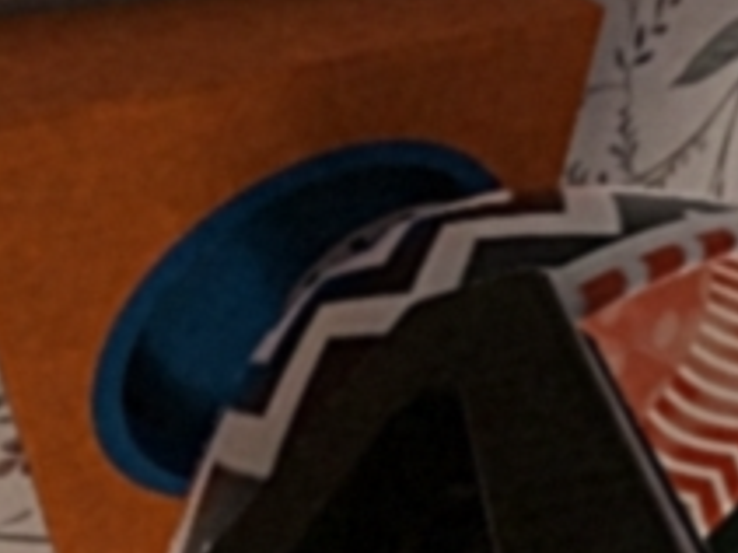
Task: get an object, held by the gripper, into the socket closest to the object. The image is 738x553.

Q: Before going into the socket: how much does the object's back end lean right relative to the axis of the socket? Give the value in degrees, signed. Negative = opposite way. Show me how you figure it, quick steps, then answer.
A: Leading end at (394, 308)
10 mm back along its center line: (421, 346)
If it were straight, that would be at (424, 344)
The difference has a component of 3.3 px left
At about 5.7 px/mm, that's 3.3 / 5.7 = 0.6 mm
Its back end leans asin(0.6 / 10) = 3° that way, so its leading end points right
Answer: -3
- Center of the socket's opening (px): (332, 335)
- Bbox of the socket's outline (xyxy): [122, 163, 496, 482]
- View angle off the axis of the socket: 54°
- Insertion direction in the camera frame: [-0.57, -0.57, 0.59]
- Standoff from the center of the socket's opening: 3.4 mm
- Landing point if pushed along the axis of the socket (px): (385, 296)
